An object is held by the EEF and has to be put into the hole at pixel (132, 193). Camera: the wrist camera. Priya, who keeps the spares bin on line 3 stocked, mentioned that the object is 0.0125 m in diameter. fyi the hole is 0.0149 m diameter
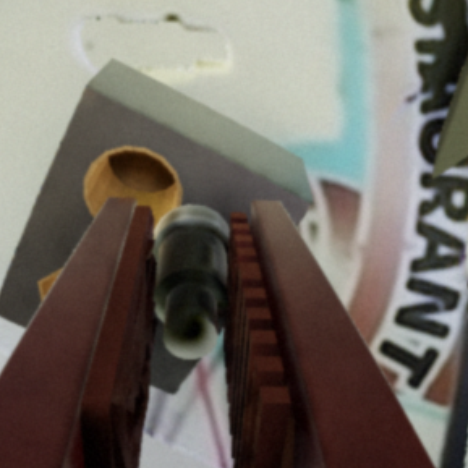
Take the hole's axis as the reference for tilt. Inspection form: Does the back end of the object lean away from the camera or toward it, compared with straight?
The back end leans 4° toward the camera.
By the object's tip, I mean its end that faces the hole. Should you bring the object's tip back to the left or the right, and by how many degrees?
The right, 3°
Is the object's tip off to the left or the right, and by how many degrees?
The left, 3°
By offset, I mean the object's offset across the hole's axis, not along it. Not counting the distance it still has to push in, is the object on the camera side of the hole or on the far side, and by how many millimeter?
On the far side, 3.7 mm.
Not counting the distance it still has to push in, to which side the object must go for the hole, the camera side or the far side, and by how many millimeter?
To the camera side, 3.7 mm.
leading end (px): (192, 237)
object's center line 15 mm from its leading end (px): (191, 284)
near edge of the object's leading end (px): (202, 202)
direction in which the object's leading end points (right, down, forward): [0.01, -0.49, 0.87]
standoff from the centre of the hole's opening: 2.6 mm
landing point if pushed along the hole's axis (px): (193, 230)
